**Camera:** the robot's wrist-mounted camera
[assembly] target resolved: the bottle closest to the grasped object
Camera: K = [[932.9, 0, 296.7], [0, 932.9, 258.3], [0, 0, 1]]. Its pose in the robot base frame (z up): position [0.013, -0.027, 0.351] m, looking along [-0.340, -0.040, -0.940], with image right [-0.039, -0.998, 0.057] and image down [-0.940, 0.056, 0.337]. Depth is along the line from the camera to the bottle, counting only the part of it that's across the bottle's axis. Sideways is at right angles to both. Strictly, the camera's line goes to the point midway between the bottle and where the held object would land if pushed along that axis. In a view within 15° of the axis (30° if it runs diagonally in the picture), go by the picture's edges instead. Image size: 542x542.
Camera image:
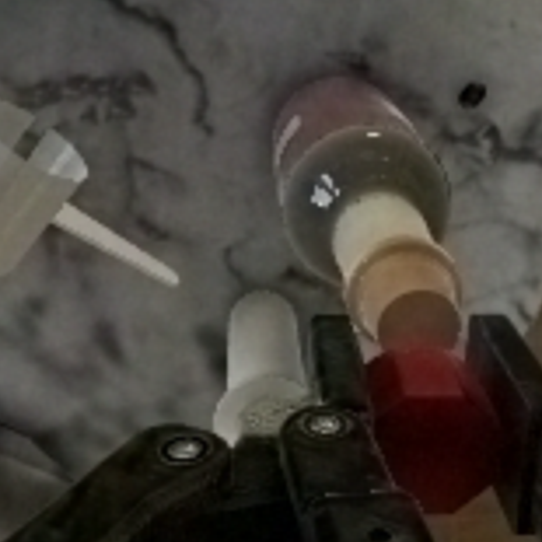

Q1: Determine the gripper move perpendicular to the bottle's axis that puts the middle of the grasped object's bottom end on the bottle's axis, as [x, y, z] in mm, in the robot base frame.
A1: [-1.7, -7.3, 0.0]
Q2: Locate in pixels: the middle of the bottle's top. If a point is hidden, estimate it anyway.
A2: (418, 329)
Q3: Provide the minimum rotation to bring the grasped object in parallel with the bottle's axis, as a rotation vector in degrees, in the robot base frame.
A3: [0, 5, 0]
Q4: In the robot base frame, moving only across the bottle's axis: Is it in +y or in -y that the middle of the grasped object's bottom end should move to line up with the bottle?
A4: -y
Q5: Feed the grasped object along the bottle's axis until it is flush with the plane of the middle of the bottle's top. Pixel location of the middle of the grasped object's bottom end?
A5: (383, 324)
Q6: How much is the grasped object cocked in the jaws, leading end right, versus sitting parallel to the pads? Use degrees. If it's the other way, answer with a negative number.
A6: 0
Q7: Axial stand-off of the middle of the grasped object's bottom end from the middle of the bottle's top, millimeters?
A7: 34 mm
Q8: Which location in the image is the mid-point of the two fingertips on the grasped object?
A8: (402, 362)
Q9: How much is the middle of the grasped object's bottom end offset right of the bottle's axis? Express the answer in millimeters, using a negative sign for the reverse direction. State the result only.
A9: -6
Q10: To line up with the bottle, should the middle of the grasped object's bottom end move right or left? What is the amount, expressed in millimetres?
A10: right, 6 mm
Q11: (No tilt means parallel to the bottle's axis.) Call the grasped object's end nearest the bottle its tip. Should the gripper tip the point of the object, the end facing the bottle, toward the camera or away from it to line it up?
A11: Away from it
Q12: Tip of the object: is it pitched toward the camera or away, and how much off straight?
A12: Toward, 5°
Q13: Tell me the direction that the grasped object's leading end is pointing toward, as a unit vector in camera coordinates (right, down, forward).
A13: [-0.06, -0.42, 0.91]
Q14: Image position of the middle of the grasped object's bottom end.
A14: (412, 405)
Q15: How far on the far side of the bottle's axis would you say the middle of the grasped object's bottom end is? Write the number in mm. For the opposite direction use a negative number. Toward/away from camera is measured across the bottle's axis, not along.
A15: -4
